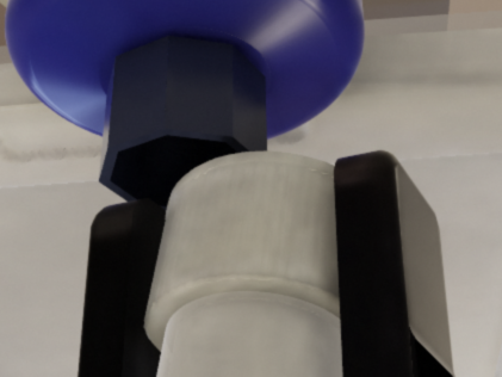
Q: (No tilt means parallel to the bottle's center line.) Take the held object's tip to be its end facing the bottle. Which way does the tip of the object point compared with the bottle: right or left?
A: Right

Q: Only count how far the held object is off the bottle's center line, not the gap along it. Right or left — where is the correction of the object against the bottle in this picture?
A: Left

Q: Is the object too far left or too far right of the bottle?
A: right

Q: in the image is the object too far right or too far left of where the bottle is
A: too far right

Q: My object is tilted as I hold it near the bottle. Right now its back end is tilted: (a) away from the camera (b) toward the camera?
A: b
